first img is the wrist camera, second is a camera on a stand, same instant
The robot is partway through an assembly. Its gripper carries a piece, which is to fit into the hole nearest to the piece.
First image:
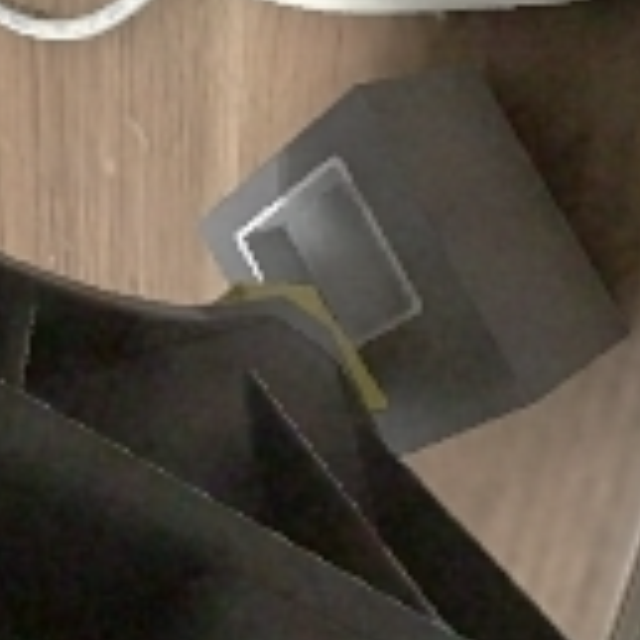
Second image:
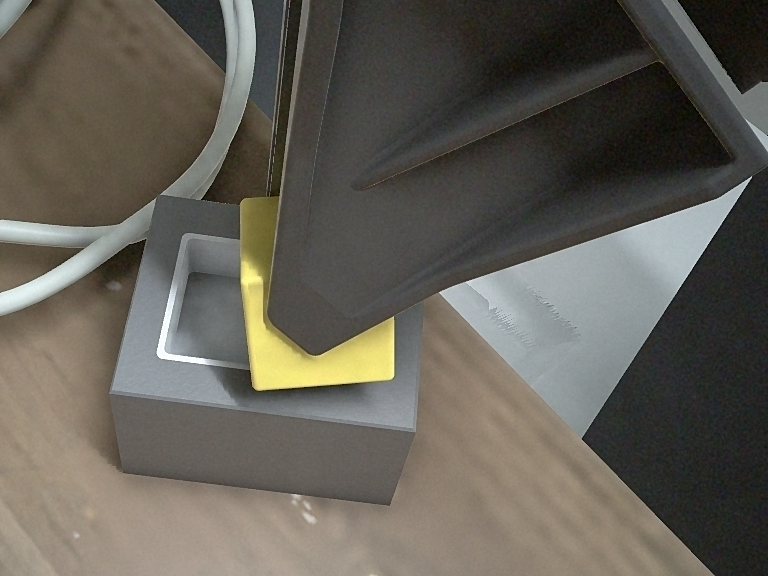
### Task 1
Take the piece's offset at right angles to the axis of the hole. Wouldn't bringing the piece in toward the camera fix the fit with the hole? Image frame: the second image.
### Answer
No
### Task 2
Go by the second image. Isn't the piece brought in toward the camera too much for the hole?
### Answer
Yes
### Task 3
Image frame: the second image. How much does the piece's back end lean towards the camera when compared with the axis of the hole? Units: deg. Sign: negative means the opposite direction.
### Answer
-19
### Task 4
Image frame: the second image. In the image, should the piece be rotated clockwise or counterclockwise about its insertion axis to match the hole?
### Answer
clockwise
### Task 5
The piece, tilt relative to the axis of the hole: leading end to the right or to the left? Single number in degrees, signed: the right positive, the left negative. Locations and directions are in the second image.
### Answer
8
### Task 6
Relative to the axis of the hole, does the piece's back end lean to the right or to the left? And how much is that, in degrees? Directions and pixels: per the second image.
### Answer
Left, 8 degrees
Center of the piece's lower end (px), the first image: (297, 383)
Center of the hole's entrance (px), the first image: (322, 269)
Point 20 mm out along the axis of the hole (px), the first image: (244, 300)
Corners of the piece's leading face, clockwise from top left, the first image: (213, 364), (313, 283), (391, 405), (282, 481)
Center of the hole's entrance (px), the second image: (244, 302)
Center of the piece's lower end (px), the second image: (320, 342)
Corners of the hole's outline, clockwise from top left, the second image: (188, 237), (320, 255), (305, 371), (162, 353)
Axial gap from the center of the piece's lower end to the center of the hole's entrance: 8 mm
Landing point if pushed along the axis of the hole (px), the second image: (316, 361)
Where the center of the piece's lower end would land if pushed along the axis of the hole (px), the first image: (324, 370)
